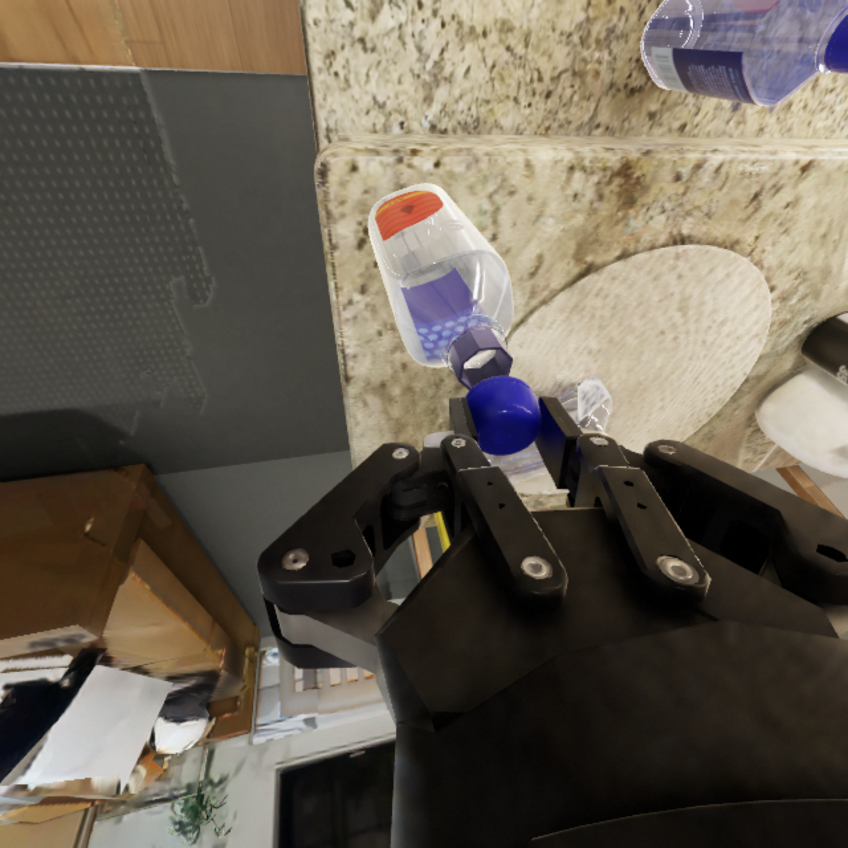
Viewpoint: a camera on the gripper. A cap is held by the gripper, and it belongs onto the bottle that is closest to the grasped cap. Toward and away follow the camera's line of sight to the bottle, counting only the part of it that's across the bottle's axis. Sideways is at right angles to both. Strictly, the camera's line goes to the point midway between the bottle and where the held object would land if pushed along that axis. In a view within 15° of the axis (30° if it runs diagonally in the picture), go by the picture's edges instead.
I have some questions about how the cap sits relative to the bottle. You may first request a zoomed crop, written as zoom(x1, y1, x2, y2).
zoom(420, 310, 560, 450)
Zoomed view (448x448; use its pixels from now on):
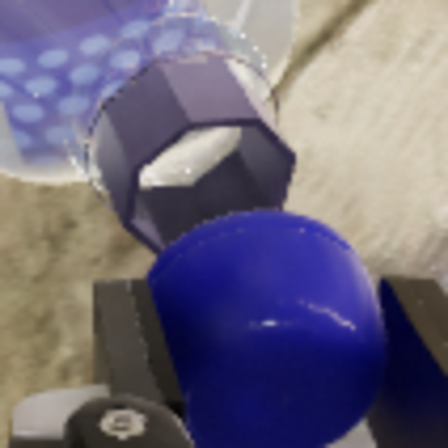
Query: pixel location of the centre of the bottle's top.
(209, 192)
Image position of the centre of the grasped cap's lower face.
(249, 293)
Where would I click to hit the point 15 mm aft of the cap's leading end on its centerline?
(265, 371)
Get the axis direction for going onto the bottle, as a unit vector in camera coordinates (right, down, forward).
[-0.21, -0.69, 0.69]
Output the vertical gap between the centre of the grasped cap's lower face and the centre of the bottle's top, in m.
0.0164
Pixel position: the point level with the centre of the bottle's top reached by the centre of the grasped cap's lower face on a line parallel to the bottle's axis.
(211, 220)
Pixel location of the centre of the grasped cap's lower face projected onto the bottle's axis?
(247, 265)
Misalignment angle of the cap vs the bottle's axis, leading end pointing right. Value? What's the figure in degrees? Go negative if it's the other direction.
10
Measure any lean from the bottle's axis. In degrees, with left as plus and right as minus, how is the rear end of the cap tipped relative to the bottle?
+10°
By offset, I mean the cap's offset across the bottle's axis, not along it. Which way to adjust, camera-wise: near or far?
Near.
